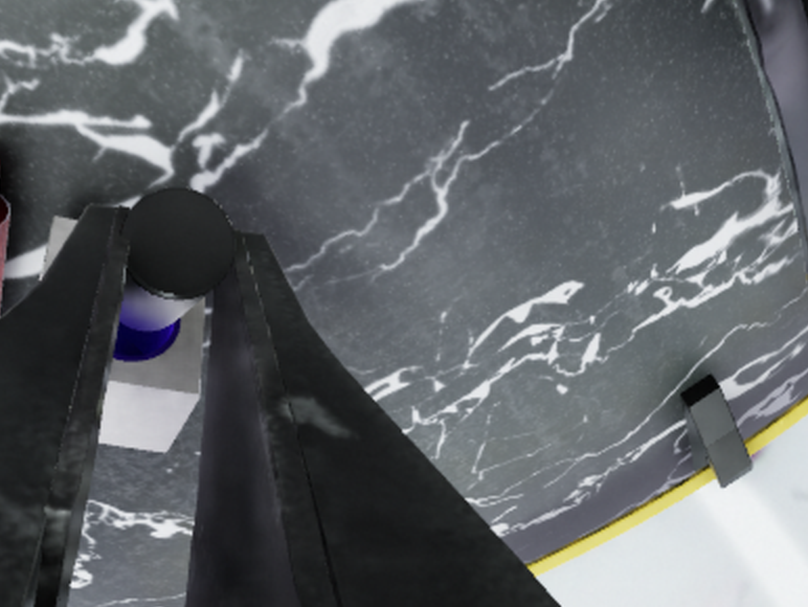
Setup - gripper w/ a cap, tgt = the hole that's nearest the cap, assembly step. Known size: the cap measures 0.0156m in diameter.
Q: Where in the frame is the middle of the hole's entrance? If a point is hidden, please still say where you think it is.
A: (128, 314)
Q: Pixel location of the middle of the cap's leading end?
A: (146, 289)
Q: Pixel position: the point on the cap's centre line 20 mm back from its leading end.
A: (160, 269)
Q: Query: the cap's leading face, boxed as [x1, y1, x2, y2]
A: [103, 247, 189, 331]
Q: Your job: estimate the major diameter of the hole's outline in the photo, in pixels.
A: 95 px
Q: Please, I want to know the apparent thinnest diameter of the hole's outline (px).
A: 78 px
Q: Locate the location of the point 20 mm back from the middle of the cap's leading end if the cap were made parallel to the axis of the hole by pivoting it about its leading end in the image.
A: (169, 221)
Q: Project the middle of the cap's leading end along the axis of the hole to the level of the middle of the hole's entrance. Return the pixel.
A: (136, 316)
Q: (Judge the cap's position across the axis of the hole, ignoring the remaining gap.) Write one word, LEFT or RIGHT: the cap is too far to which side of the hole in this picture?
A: RIGHT
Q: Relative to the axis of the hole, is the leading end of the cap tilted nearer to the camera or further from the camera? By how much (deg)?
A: further, 25°
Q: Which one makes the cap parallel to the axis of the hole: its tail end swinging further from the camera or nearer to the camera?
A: further
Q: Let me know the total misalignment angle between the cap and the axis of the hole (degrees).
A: 25°
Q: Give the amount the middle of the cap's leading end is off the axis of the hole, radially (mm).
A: 2 mm
